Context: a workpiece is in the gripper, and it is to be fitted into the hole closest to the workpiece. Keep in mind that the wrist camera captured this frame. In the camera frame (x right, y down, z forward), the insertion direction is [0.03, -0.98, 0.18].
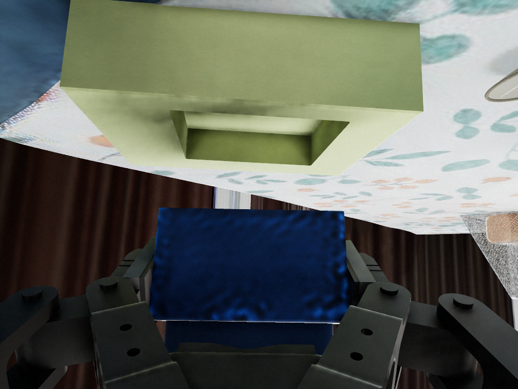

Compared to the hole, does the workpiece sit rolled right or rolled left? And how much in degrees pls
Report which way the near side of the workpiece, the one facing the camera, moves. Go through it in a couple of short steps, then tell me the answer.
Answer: Across its leading end, its midline runs from (175, 229) to (328, 232)
Matched to the hole, that would run from (174, 228) to (326, 234)
So it's rolled about 5° left
Final answer: 5° left

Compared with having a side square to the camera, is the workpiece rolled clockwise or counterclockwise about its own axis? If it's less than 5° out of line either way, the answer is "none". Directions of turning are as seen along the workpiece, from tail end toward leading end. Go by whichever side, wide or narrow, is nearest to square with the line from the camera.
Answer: none

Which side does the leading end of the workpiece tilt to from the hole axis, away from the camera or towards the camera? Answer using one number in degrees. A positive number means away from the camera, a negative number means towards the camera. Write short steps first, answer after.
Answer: If it were straight, the workpiece would be seen about 85° from end-on
It's seen about 76° from end-on
Its tail end leans 85 - 76 = 9° towards the camera, so its leading end points away from the camera
Final answer: 9

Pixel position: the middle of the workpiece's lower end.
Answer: (252, 231)

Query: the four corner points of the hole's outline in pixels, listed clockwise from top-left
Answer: (168, 109), (350, 121), (310, 165), (185, 158)

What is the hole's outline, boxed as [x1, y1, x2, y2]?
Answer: [168, 109, 350, 165]

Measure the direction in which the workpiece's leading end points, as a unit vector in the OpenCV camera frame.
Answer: [0.02, -0.95, 0.32]

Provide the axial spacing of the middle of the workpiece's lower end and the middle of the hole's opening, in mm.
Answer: 38.0

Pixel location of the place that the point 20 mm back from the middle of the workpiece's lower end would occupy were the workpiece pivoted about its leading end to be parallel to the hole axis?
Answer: (250, 280)

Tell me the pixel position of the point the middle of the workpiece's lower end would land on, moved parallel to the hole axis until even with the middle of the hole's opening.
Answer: (255, 143)

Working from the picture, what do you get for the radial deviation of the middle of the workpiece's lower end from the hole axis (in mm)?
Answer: 0.6
